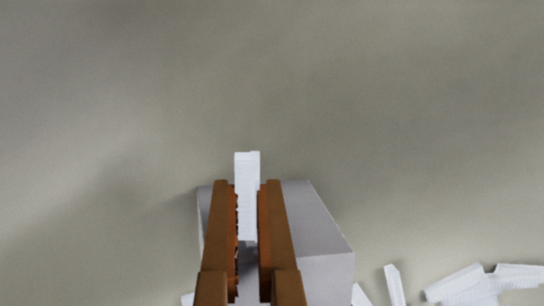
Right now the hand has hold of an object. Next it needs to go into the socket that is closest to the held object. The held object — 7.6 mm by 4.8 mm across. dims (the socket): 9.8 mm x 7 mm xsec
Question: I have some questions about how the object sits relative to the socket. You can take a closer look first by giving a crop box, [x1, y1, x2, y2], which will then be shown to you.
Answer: [190, 130, 330, 270]
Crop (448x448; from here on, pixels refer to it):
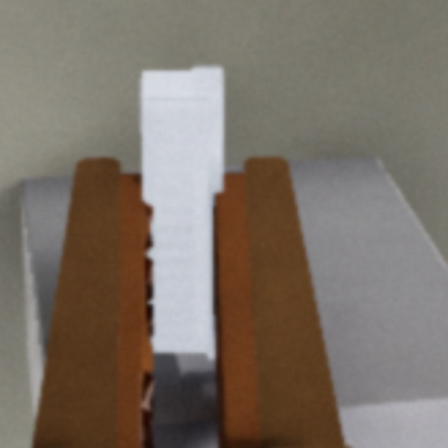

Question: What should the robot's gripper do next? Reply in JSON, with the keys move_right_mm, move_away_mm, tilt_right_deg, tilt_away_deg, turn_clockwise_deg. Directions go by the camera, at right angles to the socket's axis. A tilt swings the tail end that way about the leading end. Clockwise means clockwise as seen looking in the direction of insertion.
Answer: {"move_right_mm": 4.5, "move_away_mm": -0.3, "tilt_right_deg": 0, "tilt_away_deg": 7, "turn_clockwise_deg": -9}

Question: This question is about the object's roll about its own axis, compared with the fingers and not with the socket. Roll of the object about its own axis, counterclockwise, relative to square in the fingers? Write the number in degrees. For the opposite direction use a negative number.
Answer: -1

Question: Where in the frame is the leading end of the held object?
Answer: [183, 345]

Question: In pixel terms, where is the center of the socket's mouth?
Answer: [227, 363]

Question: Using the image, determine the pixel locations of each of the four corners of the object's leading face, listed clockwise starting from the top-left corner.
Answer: [146, 331], [220, 331], [220, 360], [145, 360]

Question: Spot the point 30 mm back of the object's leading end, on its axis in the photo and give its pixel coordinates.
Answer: [182, 88]

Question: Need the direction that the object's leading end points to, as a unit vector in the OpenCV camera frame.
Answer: [-0.02, 0.88, 0.47]

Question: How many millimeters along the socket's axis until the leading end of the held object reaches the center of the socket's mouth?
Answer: 2.0 mm

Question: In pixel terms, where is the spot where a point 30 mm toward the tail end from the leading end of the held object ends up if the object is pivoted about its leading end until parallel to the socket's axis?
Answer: [182, 72]

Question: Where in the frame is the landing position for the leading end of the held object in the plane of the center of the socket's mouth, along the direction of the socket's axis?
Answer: [183, 362]

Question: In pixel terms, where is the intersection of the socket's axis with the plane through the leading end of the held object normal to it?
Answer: [227, 346]

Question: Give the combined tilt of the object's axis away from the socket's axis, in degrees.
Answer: 7 degrees

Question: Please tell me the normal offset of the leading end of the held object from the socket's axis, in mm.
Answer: 4.5 mm
